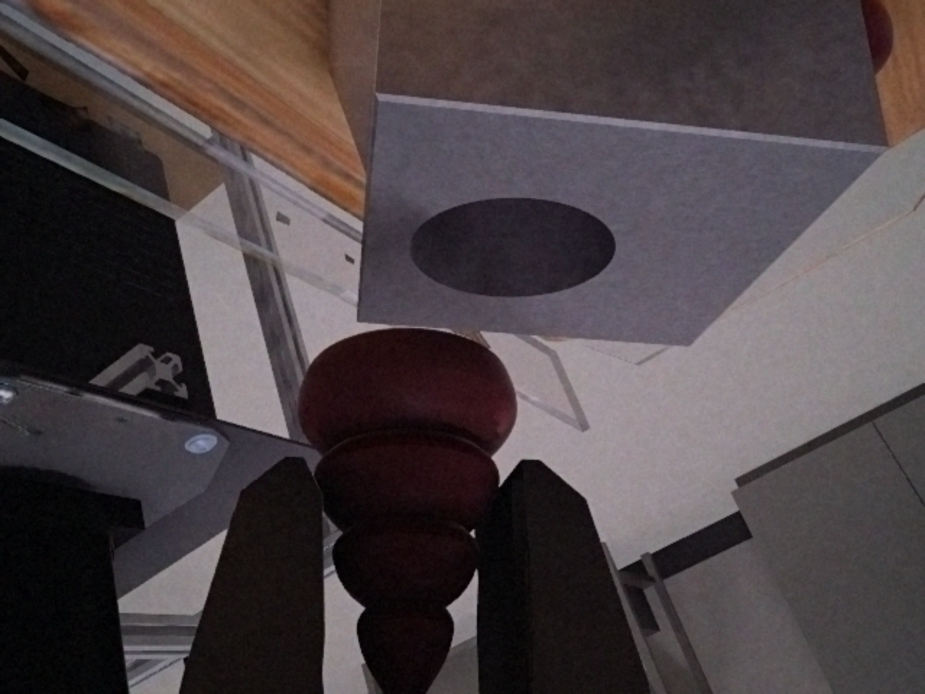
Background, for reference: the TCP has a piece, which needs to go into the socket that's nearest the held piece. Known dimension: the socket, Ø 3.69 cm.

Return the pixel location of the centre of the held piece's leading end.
[408, 368]

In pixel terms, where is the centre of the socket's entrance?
[511, 252]

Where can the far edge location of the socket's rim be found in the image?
[506, 297]

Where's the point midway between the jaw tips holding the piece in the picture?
[405, 489]

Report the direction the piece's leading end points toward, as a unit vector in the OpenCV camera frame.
[-0.02, -0.86, 0.50]

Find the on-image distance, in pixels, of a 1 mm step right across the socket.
5.5

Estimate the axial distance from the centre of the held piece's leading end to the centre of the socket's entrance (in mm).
26

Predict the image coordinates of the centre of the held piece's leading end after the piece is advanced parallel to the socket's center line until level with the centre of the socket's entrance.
[414, 230]

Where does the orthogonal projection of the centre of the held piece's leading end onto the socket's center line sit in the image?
[512, 386]

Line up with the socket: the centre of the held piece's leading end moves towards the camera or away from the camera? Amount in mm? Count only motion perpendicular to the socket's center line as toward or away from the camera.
7 mm away

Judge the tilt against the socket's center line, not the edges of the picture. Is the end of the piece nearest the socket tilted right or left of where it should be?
left

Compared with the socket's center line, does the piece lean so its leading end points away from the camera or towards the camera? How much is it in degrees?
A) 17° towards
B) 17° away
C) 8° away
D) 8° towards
C

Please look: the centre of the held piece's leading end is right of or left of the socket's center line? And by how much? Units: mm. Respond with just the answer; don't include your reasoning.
17 mm left
